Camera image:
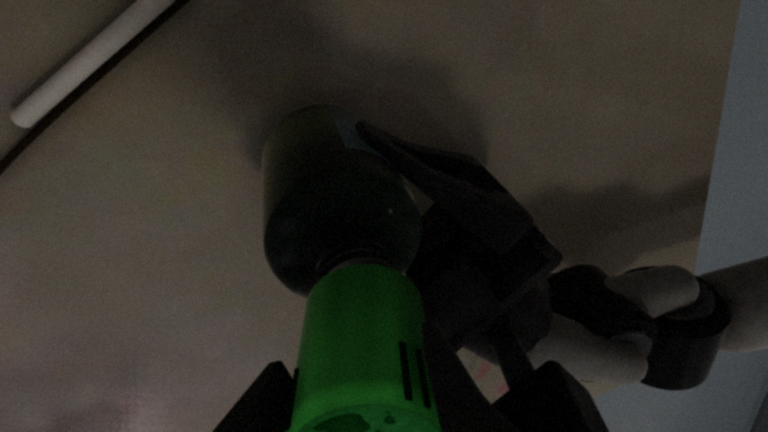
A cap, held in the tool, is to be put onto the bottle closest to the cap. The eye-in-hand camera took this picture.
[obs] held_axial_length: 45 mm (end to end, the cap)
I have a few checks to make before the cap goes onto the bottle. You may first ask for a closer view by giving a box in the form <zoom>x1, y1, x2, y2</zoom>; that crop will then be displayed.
<zoom>250, 162, 520, 432</zoom>
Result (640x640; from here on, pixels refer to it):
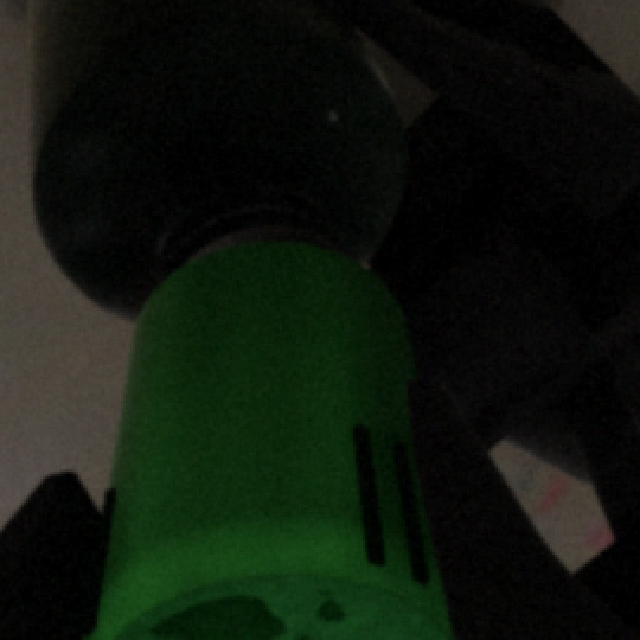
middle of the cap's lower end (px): [271, 351]
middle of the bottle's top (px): [259, 302]
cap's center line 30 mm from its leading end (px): [275, 548]
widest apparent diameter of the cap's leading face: 277 px
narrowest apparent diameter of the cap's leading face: 208 px
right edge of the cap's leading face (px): [407, 326]
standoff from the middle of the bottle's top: 7.8 mm

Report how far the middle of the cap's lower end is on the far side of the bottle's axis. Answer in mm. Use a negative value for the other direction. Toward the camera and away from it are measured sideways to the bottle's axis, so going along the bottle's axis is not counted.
+1.5

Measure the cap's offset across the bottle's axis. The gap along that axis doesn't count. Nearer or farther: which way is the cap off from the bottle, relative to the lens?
Farther

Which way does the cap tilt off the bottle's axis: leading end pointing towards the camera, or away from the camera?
away

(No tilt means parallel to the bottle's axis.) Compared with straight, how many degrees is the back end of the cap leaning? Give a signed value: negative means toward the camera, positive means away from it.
-5.6°

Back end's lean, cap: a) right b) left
b

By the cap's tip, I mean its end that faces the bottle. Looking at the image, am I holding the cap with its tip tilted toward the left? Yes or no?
No
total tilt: 11.4°
